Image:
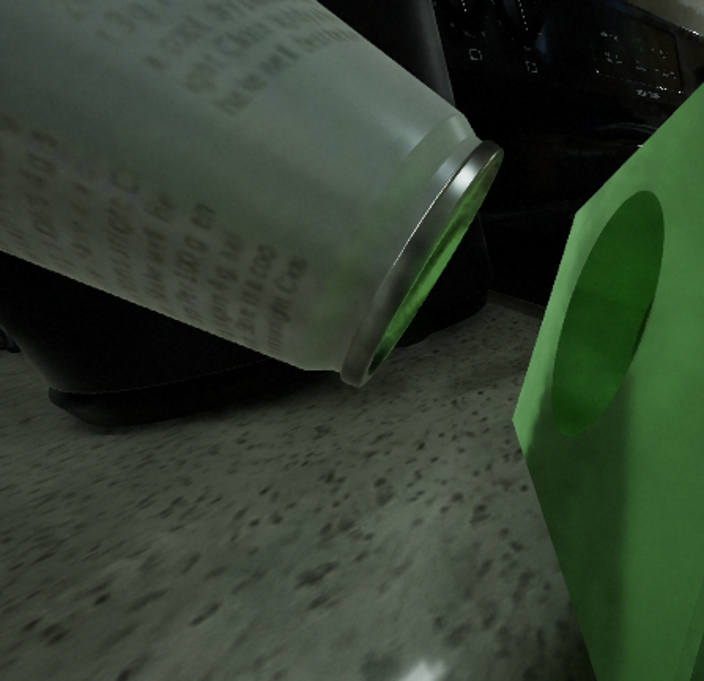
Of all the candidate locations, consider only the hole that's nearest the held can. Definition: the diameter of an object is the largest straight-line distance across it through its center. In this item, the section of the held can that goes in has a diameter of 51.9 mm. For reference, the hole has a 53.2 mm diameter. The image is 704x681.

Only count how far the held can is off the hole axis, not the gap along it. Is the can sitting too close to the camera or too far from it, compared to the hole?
Too far

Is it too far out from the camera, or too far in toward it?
Too far out from the camera, 2.8 mm.

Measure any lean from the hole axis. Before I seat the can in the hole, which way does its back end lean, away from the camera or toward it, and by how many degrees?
Toward the camera, by 3.5 degrees.

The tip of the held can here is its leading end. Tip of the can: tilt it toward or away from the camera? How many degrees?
Toward, 3.5°

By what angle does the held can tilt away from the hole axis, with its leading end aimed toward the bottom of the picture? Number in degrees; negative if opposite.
12.7
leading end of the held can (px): (436, 268)
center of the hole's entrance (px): (594, 312)
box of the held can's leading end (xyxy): [359, 151, 505, 388]
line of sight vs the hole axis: 72.9 deg
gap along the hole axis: 32.4 mm
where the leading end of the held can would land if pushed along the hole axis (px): (588, 318)
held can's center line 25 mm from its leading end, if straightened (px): (281, 216)
